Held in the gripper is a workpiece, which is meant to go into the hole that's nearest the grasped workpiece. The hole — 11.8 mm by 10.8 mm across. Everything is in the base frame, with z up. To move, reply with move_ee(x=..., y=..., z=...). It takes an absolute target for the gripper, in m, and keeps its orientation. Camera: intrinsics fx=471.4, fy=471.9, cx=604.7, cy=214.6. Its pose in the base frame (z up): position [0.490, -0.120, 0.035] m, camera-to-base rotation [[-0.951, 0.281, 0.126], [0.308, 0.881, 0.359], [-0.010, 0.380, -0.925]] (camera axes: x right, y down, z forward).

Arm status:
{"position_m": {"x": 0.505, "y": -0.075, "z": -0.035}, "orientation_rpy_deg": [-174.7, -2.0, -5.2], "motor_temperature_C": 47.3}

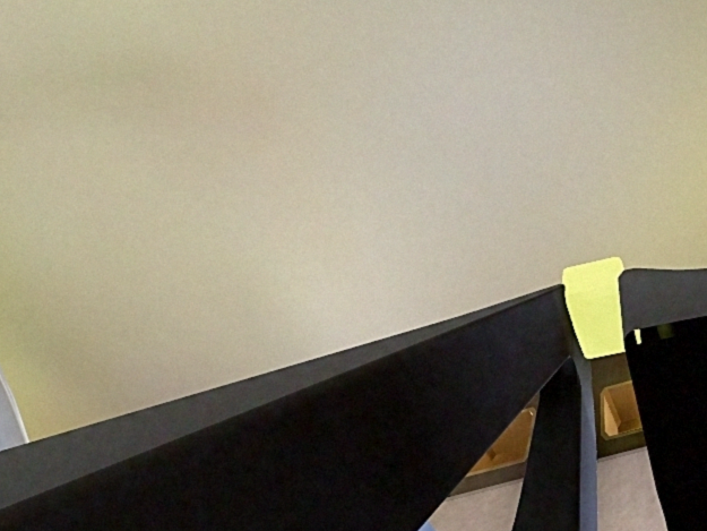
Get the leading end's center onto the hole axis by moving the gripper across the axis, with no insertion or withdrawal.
move_ee(x=0.504, y=-0.075, z=-0.031)
